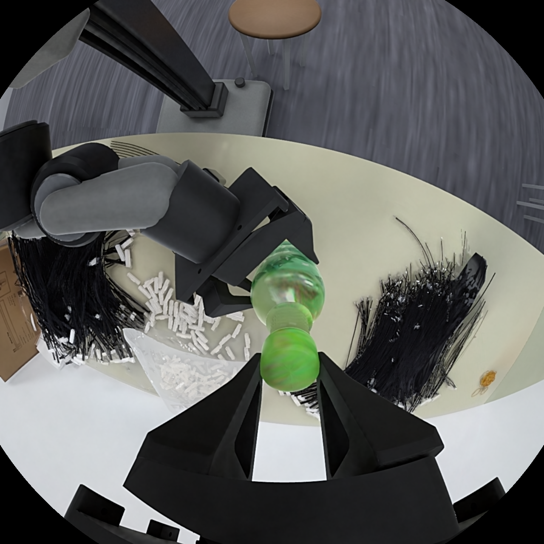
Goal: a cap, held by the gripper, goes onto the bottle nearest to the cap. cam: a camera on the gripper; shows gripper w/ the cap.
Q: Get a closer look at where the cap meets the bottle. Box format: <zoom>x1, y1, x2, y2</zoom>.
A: <zoom>240, 310, 340, 410</zoom>
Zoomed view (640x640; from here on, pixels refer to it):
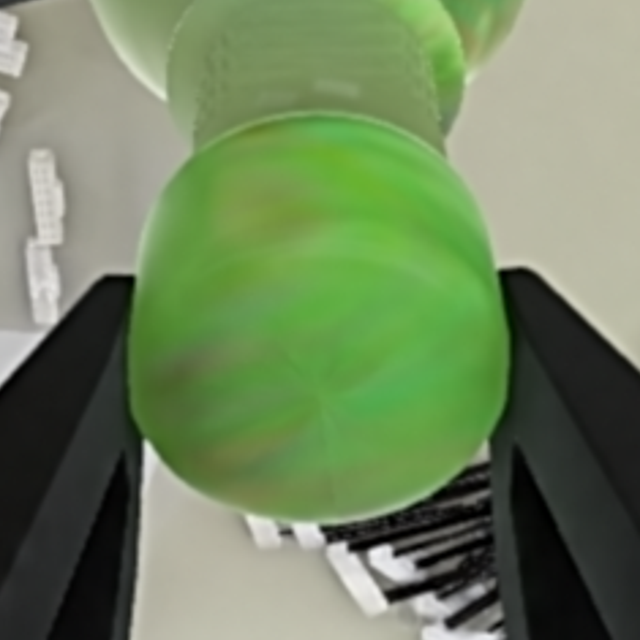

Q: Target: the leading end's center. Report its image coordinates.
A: [314, 259]

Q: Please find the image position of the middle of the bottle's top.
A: [319, 185]

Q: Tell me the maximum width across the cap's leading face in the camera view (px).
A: 346 px

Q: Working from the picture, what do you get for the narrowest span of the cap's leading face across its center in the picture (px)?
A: 284 px

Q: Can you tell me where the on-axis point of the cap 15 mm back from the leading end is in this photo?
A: [317, 361]

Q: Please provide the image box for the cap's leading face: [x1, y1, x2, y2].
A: [141, 108, 487, 392]

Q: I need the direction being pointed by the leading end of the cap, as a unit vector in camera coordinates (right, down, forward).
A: [0.05, -0.22, 0.98]

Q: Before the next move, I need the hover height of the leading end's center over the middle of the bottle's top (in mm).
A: 11.2 mm

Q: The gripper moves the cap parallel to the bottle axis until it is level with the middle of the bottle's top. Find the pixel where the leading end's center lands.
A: [312, 183]

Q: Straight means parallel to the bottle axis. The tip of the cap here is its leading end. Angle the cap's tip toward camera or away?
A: toward

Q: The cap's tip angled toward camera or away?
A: away

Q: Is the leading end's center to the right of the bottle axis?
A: no
